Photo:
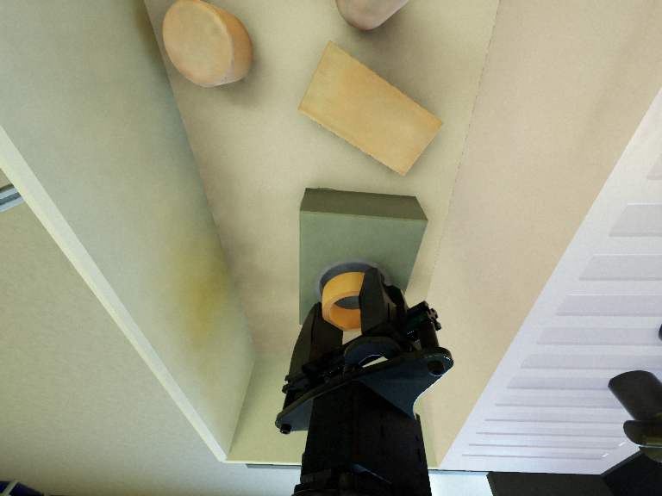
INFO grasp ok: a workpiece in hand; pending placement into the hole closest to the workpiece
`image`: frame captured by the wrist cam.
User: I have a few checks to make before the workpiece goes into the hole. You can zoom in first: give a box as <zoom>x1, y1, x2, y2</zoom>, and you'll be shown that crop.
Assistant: <zoom>280, 210, 400, 330</zoom>
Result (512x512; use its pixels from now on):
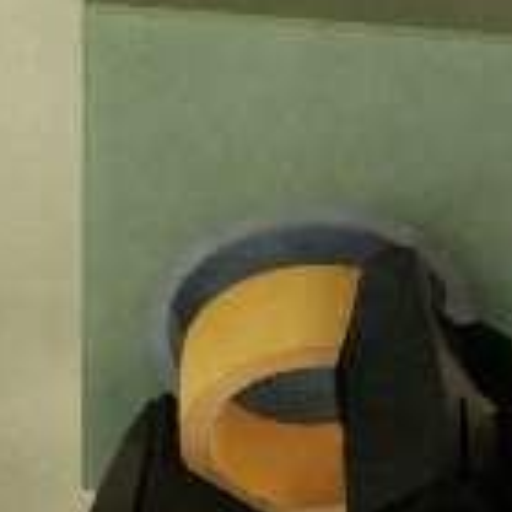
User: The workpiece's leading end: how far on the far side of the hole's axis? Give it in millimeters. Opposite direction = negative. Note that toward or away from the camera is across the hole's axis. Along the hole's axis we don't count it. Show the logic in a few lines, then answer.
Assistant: Leading end at [313, 359], hole at [310, 335]
Gap along the axis ≈ 2.6 mm
Pushed straight in, it lands at [312, 347]
Its miss has a component of 12.0 px away from the camera
Scale that way ≈ 4.66 px/mm
Offset = 12.0 / 4.66 = 2.6 mm
So: 2.6
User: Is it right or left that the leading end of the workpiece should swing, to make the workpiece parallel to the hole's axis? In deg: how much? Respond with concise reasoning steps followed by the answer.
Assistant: Leading end at [313, 359]
10 mm back along its center line: [316, 410]
If it were straight, that would be at [315, 407]
The difference has a component of 1.5 px right
At about 6.78 px/mm, that's 1.5 / 6.78 = 0.2 mm
Its tail end leans asin(0.2 / 10) = 1° that way, so its leading end points left
So: Right, 1°
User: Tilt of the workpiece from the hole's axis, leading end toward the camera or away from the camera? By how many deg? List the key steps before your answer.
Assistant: If it were straight, the workpiece would be seen about 45° from end-on
It's seen about 49° from end-on
Its tail end leans 49 - 45 = 4° away from the camera, so its leading end points toward the camera
So: Toward, 4°
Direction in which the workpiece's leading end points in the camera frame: [0.01, -0.63, 0.78]
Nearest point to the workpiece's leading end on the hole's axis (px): [310, 347]
